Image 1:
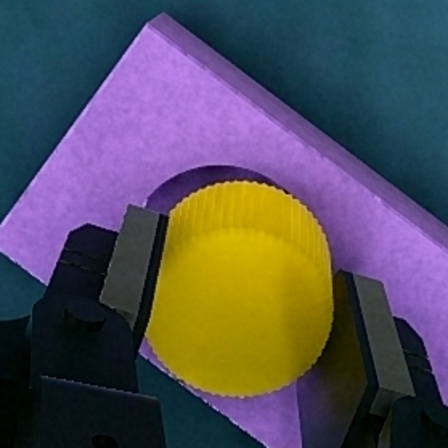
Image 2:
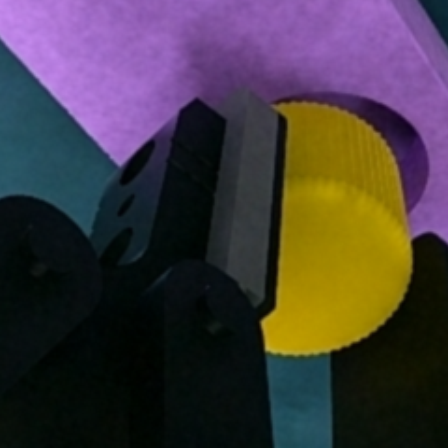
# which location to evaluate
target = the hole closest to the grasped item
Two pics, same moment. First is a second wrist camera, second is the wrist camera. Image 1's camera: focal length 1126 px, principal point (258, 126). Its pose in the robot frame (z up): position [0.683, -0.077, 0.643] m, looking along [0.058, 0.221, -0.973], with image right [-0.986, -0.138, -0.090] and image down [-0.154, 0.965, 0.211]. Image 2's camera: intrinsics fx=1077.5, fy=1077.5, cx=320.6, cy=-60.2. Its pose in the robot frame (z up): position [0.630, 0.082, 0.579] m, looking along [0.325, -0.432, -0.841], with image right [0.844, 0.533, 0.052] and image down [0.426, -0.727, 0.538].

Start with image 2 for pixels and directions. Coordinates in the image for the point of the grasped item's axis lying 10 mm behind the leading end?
(300, 231)
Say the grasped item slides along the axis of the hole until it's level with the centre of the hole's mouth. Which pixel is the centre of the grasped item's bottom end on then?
(297, 171)
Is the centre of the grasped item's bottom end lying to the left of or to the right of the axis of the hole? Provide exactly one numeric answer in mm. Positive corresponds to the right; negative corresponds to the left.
-3.4
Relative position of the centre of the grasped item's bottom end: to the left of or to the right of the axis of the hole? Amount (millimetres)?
3.4 mm left
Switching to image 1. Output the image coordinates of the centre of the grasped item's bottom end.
(240, 261)
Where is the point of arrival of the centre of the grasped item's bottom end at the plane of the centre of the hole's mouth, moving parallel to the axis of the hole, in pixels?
(242, 255)
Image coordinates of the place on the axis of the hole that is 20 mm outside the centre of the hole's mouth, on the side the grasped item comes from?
(206, 300)
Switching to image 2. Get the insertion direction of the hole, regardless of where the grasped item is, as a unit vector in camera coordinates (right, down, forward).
[-0.05, -0.54, 0.84]
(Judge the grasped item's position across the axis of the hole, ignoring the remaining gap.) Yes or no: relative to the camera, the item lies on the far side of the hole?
No
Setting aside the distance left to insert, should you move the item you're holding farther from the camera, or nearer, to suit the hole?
Farther
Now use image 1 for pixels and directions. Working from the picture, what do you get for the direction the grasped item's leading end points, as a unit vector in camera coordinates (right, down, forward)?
[0.02, -0.34, 0.94]
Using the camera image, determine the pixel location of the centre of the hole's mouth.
(222, 258)
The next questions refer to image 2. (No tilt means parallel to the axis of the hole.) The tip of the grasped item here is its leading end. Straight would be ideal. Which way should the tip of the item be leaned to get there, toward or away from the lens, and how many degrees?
Toward the lens, 9°
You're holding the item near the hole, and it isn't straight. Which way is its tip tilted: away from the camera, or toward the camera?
away
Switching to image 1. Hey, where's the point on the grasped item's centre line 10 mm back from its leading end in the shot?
(238, 290)
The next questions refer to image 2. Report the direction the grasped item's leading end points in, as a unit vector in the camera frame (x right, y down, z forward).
[-0.04, -0.40, 0.91]
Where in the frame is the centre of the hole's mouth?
(320, 175)
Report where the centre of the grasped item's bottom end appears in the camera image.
(298, 187)
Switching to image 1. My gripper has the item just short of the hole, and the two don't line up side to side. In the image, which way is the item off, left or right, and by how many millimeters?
Right, 3.2 mm
